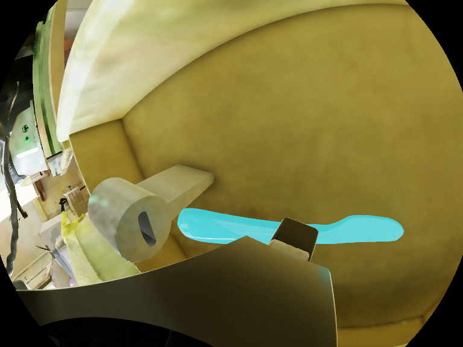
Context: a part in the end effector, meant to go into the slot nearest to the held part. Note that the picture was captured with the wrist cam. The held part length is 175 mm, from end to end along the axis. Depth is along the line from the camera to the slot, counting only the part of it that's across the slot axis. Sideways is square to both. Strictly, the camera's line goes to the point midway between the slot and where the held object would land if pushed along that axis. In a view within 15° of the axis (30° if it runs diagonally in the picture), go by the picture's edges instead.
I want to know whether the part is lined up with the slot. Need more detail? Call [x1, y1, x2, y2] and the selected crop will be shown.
[100, 127, 320, 347]
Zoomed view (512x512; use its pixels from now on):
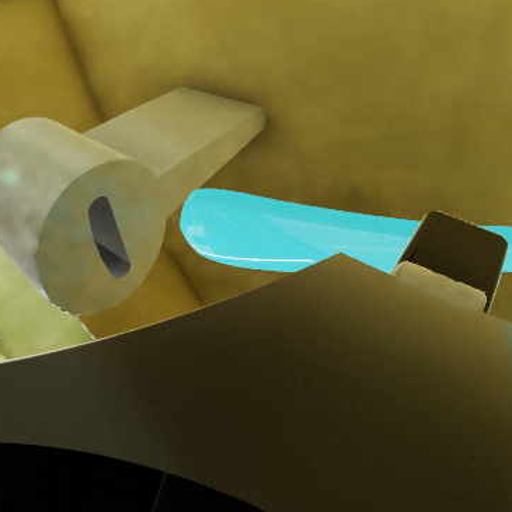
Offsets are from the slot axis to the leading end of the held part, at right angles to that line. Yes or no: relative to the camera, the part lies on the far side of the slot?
Yes
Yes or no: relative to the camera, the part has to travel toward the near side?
Yes
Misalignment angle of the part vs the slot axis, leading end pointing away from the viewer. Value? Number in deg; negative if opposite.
-10
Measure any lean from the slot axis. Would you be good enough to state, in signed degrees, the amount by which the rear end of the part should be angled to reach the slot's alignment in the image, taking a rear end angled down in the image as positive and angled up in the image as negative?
+15°
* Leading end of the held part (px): (183, 223)
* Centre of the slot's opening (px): (109, 242)
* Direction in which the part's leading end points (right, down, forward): [-0.99, -0.08, 0.12]
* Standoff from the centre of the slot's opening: 11.9 mm
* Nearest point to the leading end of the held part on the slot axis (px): (139, 261)
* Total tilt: 18°
